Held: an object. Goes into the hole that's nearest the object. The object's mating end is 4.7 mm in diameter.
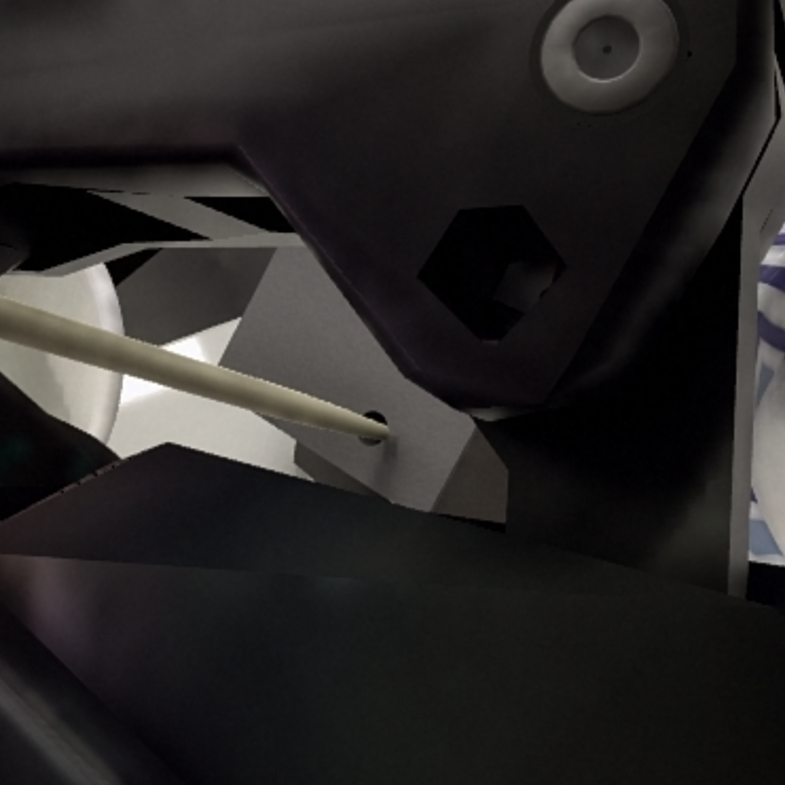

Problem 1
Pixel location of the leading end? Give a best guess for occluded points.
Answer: x=384, y=433
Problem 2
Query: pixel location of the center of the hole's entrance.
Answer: x=371, y=428
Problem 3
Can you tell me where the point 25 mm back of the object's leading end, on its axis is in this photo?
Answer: x=311, y=410
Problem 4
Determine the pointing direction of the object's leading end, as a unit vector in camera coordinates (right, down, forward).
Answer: [0.60, 0.19, 0.78]
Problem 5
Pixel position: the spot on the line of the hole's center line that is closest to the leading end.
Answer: x=365, y=426
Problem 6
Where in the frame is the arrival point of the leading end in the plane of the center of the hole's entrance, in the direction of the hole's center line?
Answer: x=389, y=434
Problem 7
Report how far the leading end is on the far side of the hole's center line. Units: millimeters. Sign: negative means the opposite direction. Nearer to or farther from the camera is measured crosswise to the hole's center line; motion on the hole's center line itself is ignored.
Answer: -4.0
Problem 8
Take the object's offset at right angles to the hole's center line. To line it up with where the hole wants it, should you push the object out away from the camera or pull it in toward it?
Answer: Push out
